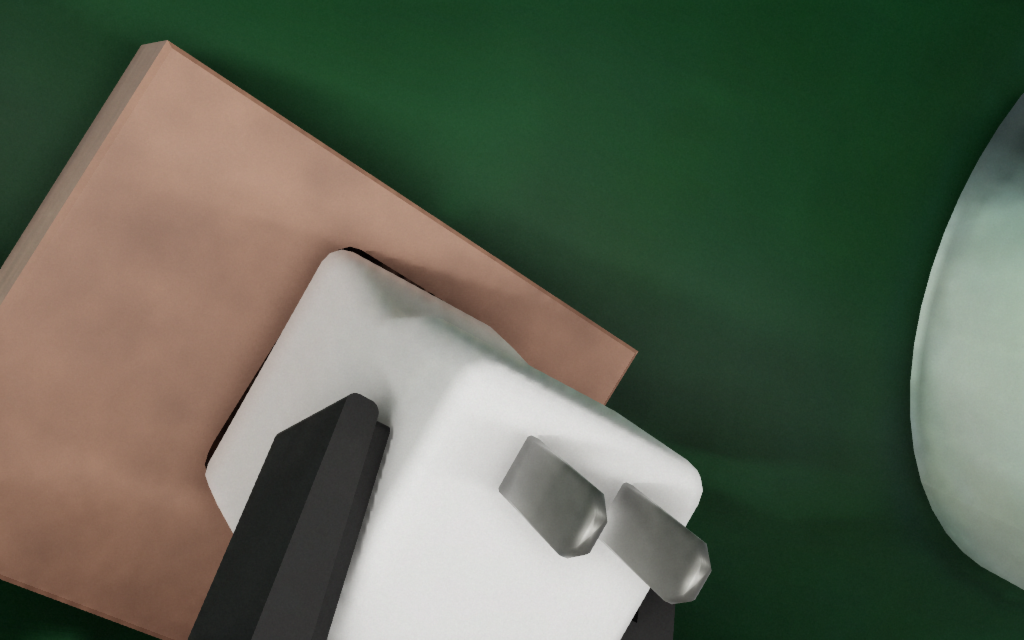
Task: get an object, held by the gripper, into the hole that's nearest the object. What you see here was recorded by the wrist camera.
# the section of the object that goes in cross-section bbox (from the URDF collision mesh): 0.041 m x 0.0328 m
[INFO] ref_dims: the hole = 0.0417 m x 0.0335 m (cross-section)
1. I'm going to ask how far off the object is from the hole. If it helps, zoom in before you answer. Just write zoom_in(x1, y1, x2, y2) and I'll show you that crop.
zoom_in(150, 40, 750, 640)
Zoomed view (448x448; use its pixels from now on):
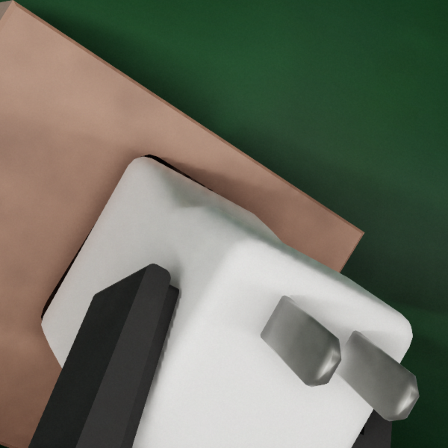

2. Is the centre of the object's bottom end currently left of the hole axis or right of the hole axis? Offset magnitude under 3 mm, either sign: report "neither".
neither

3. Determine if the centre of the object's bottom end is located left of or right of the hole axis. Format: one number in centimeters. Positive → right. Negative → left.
-0.13

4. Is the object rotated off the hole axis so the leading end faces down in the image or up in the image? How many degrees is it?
Up, 0.8°

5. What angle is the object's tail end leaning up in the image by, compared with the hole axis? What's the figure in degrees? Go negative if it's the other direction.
-0.8

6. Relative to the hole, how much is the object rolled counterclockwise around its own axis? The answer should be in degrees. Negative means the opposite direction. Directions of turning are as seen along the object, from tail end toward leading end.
3.0

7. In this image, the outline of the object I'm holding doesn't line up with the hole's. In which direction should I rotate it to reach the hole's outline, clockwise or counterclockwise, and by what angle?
Clockwise, 3.0°.

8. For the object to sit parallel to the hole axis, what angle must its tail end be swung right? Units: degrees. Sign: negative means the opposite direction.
0.9

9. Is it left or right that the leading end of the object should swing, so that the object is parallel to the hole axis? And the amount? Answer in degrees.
Left, 0.9°

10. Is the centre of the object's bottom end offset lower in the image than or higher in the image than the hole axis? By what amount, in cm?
Higher, 0.11 cm

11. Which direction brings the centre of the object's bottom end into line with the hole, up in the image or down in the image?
Down

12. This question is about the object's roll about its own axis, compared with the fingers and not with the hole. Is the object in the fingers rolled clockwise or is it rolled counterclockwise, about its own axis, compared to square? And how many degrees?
Counterclockwise, 2.0°
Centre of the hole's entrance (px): x=156, y=271
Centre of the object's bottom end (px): x=153, y=270
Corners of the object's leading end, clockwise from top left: x=134, y=149, x=262, y=218, x=169, y=381, x=34, y=327
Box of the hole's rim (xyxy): [33, 147, 267, 385]
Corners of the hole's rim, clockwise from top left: x=142, y=147, x=267, y=224, x=168, y=385, x=33, y=323
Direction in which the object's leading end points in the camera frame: [-0.38, -0.24, 0.90]
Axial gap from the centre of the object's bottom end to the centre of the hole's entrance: 0.27 cm
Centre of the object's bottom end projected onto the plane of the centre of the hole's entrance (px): x=149, y=267
